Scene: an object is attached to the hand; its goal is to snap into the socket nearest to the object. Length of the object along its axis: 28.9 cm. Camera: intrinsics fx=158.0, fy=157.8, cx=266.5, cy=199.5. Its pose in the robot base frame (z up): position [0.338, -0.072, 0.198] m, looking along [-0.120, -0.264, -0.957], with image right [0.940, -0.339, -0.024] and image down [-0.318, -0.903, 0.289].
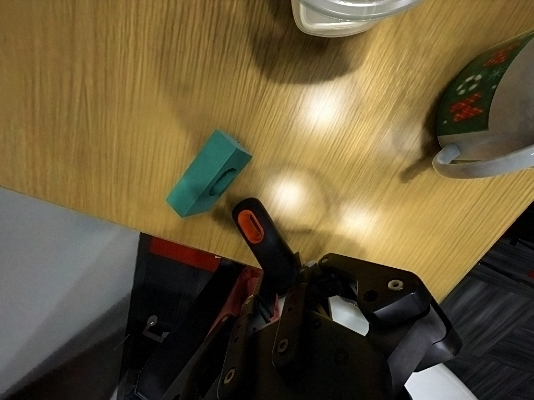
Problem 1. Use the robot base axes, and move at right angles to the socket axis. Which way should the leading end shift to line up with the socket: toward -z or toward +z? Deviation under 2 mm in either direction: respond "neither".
+z
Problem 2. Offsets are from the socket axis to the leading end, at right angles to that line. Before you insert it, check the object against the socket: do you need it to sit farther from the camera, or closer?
Closer
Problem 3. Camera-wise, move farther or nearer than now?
Nearer
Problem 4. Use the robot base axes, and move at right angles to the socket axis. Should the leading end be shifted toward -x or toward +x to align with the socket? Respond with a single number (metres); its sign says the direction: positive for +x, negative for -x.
0.0041
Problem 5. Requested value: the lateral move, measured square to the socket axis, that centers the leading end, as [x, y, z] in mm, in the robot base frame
[4.1, 8.5, 17.2]
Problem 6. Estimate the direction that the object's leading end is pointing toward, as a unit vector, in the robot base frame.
[-0.28, 0.89, -0.36]
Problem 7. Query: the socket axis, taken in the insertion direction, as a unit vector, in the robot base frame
[-0.46, 0.83, -0.30]
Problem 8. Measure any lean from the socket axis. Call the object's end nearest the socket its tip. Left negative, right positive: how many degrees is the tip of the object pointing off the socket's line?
11°
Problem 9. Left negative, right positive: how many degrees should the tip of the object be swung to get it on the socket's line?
-11°
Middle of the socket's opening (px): x=222, y=182
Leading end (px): x=241, y=202
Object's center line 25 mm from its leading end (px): x=253, y=220
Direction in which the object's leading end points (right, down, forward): [-0.56, -0.82, 0.14]
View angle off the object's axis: 77°
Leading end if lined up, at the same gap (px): x=238, y=198
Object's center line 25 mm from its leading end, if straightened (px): x=256, y=218
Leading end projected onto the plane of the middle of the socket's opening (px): x=226, y=187
